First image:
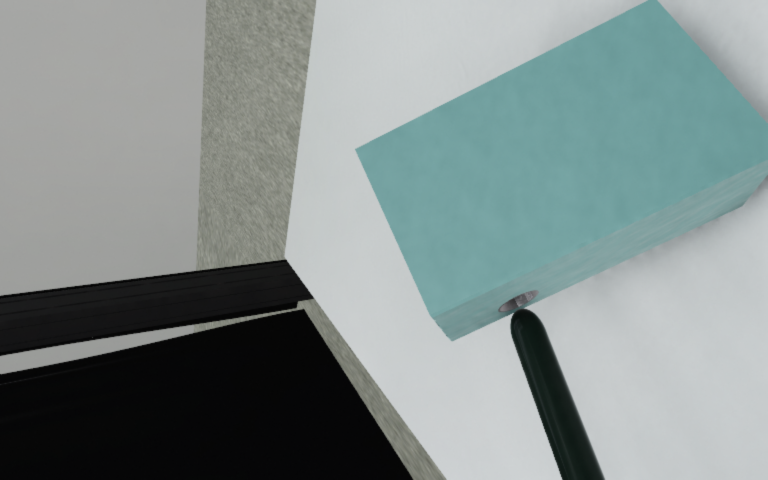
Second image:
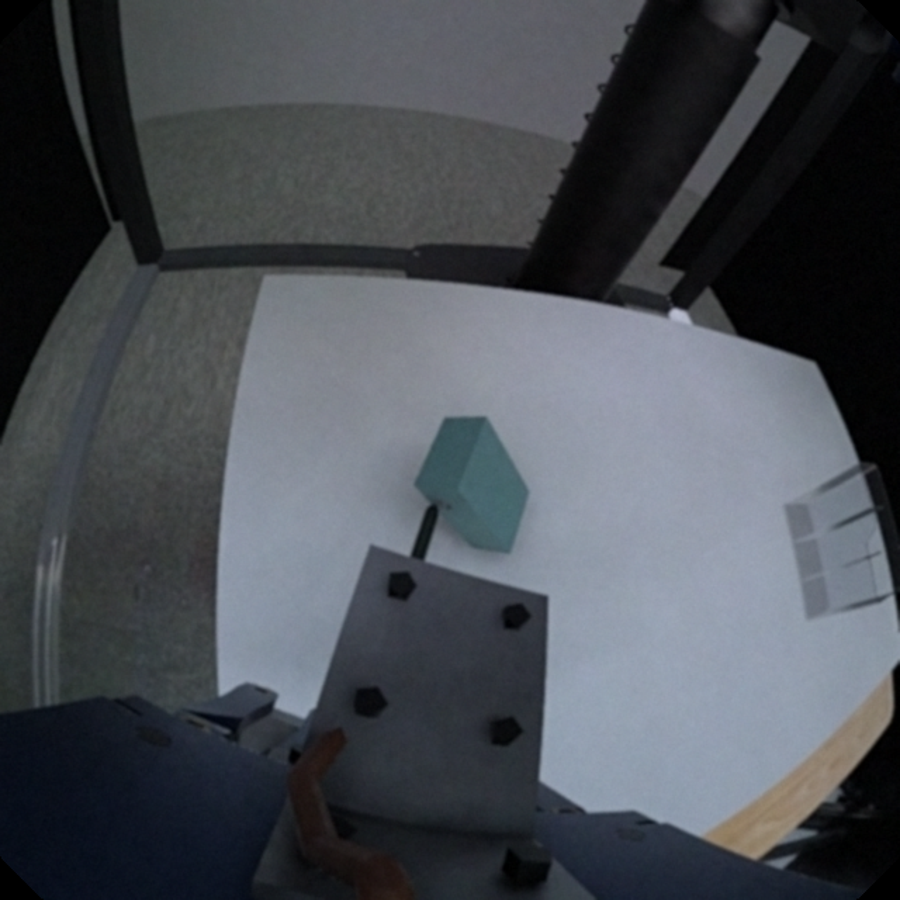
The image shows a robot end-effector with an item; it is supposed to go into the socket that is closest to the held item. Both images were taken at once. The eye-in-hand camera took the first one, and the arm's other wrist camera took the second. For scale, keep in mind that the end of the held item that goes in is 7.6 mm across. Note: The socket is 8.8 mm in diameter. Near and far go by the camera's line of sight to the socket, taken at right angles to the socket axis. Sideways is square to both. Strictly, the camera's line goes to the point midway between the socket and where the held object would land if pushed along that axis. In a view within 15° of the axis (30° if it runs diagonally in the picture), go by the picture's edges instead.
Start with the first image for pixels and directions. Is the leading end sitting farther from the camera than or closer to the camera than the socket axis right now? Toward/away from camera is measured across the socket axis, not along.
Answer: farther
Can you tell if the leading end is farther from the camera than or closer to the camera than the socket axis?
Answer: farther
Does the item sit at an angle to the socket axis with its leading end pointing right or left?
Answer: right
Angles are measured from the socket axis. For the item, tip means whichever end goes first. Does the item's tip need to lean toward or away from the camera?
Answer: It needs to lean toward the camera.
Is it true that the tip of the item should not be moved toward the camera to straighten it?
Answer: No
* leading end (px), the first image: [519, 309]
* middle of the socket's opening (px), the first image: [518, 301]
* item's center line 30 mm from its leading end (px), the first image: [569, 442]
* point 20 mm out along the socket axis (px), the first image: [564, 387]
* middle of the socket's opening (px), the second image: [443, 505]
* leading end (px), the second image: [434, 505]
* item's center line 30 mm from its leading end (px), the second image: [418, 554]
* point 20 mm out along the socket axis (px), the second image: [428, 540]
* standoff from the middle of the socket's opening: 0.6 mm
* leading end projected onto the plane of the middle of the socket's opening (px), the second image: [434, 503]
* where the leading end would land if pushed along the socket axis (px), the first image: [518, 307]
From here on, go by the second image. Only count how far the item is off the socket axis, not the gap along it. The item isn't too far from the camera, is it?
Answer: Yes, it is.
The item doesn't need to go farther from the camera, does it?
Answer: No, it doesn't.
